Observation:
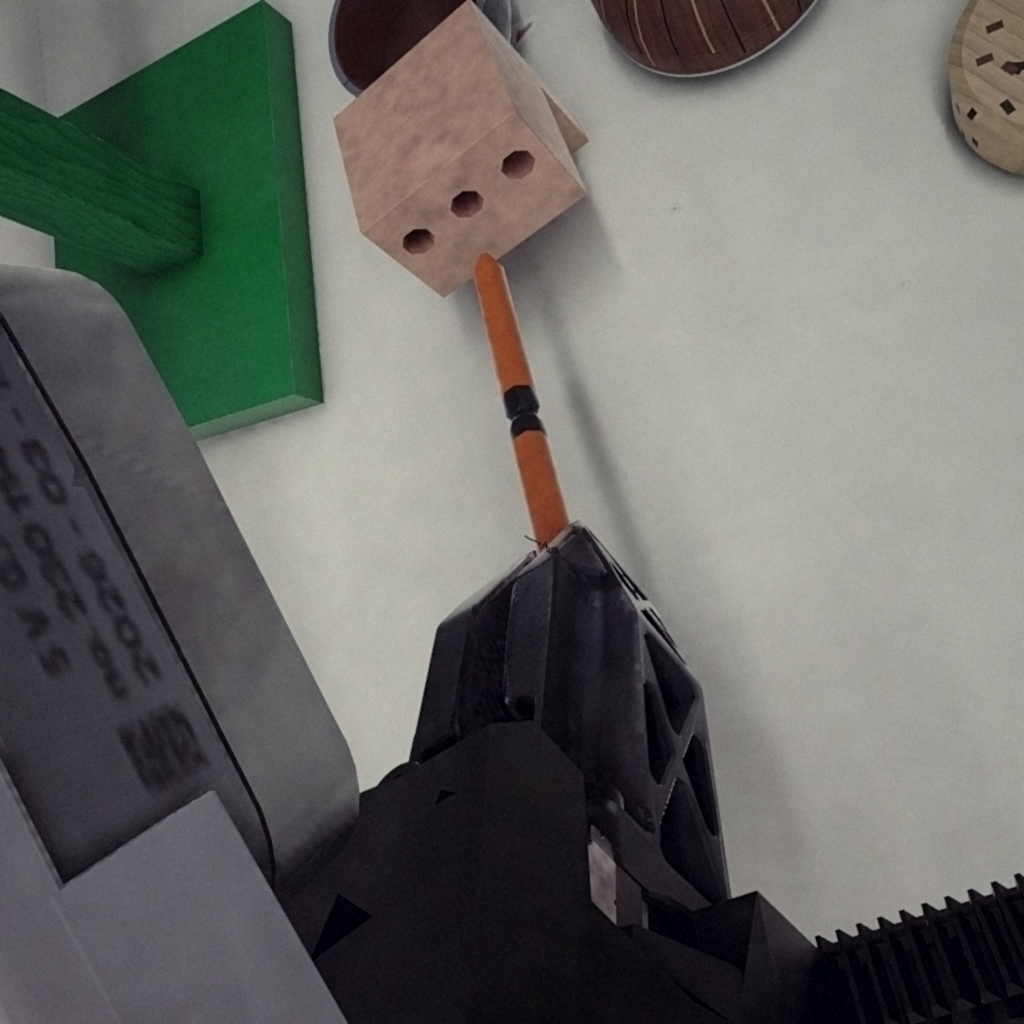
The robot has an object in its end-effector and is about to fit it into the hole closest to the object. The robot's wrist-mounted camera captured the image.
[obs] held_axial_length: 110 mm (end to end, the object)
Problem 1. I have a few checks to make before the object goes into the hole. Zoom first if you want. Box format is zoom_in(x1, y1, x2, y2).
zoom_in(340, 140, 560, 360)
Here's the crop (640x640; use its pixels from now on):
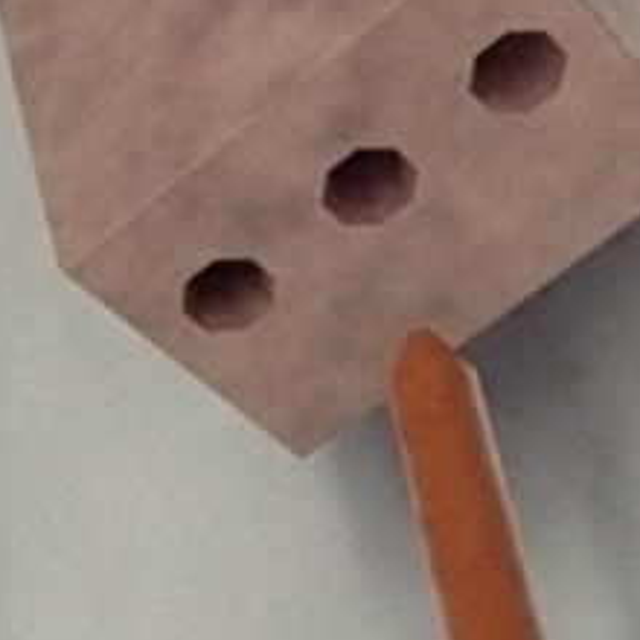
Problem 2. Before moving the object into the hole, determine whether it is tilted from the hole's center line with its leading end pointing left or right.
right
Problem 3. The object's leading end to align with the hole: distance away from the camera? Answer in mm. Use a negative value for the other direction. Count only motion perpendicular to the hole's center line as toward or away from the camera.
0.3
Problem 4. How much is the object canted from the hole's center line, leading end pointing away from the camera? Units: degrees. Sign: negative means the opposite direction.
10
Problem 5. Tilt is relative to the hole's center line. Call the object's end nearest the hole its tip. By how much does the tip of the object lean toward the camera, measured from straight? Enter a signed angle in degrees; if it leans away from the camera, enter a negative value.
-10°
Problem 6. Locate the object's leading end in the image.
(421, 341)
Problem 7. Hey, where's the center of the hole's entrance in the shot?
(369, 187)
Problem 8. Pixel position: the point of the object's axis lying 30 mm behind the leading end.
(479, 577)
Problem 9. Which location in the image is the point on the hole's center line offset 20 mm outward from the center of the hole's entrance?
(425, 353)
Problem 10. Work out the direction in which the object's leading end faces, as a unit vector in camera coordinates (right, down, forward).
[-0.16, -0.75, 0.64]
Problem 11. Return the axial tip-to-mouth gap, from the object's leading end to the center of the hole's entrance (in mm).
18.8 mm
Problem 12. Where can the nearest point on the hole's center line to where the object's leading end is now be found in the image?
(421, 343)
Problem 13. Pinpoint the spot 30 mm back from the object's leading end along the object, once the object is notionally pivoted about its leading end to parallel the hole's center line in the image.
(514, 620)
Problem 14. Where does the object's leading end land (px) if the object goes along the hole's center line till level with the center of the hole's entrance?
(369, 184)
